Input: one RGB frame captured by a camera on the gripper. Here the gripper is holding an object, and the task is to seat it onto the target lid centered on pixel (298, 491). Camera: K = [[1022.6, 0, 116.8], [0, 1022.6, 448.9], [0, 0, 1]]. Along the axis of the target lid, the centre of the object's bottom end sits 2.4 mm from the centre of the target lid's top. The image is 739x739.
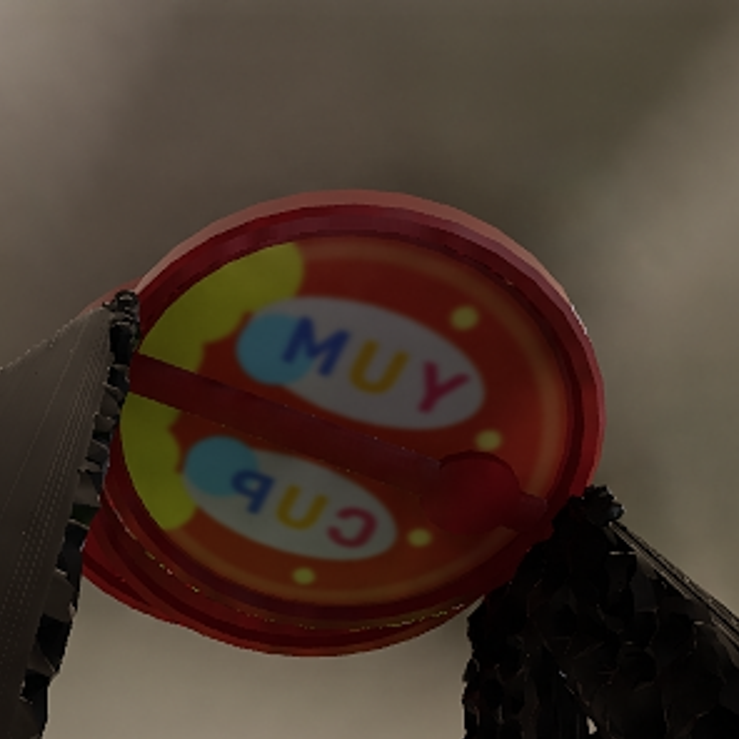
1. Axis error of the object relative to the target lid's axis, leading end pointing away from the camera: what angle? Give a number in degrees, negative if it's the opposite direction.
-1

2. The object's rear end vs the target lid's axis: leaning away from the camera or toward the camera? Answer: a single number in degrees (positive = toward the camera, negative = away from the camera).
-1

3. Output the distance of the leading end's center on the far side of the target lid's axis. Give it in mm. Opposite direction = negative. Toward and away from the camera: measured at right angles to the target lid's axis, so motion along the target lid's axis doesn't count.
-10.0

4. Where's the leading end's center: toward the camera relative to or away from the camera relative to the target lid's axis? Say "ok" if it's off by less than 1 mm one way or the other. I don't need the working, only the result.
toward
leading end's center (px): (334, 425)
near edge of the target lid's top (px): (298, 279)
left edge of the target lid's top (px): (76, 487)
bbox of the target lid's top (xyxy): [76, 284, 534, 655]
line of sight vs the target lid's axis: 35°
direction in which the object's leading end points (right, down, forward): [0.16, -0.55, 0.82]
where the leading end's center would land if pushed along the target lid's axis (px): (333, 413)
